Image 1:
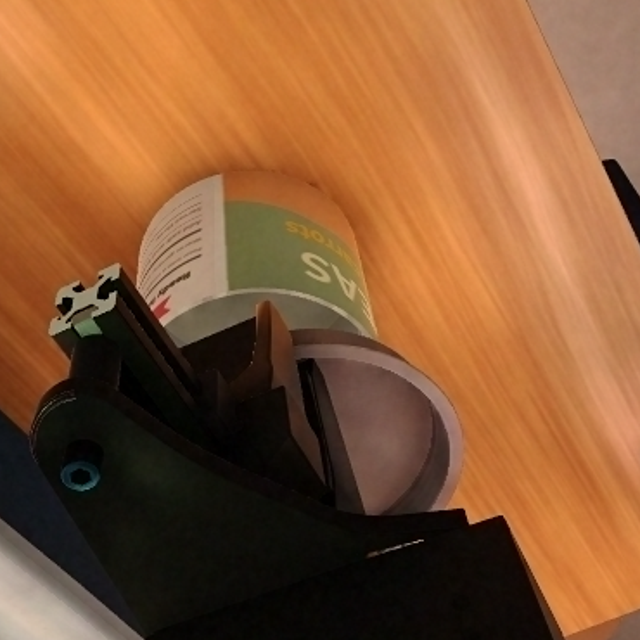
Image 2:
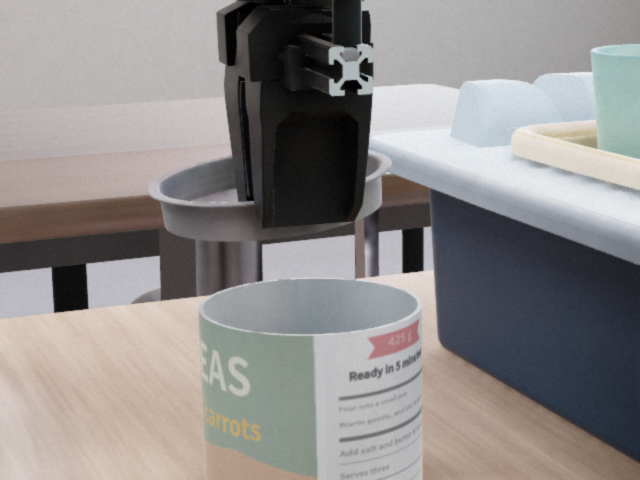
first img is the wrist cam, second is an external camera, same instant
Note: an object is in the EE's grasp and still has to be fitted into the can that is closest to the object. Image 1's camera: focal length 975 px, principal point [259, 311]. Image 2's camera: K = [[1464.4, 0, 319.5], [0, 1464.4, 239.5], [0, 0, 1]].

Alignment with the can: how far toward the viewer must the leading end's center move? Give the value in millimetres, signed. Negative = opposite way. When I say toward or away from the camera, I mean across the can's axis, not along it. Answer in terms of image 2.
-9.4

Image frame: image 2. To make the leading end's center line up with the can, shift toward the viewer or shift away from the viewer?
Away

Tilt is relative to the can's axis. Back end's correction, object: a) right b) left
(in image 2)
a

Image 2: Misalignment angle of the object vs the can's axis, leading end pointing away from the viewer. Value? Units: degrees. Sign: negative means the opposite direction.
+2

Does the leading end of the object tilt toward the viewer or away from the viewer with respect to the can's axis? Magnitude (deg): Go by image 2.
2° away
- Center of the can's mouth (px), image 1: [257, 393]
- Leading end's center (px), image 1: [297, 443]
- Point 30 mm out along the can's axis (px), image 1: [263, 484]
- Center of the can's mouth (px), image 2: [310, 304]
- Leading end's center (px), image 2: [274, 211]
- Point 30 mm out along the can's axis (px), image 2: [308, 200]
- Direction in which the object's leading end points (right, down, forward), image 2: [0.10, 0.96, 0.25]
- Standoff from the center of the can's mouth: 28.8 mm
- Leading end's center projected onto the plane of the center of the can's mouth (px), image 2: [276, 314]
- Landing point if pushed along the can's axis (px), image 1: [288, 357]

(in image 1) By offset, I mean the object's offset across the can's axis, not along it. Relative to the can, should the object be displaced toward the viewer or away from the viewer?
Away from the viewer
